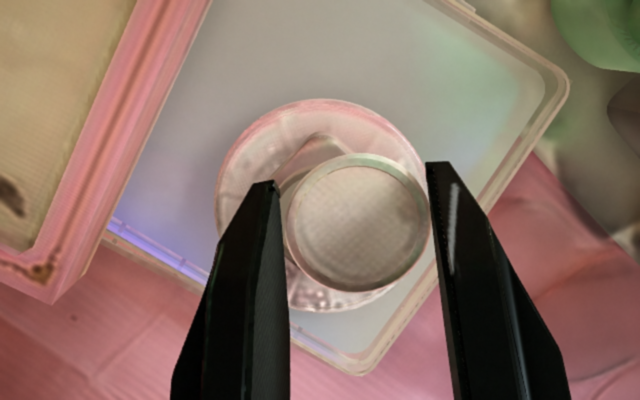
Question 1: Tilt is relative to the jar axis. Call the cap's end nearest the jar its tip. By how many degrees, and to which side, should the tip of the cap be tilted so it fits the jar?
6° to the left
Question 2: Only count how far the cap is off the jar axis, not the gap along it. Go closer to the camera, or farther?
Farther.
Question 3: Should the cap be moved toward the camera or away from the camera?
away from the camera
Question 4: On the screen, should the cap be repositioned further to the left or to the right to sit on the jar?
It should be repositioned further to the left.
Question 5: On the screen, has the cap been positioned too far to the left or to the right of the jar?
It has been positioned too far to the right.
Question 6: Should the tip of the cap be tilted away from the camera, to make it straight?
No
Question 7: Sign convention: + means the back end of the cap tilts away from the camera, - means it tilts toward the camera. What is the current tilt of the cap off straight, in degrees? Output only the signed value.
-8
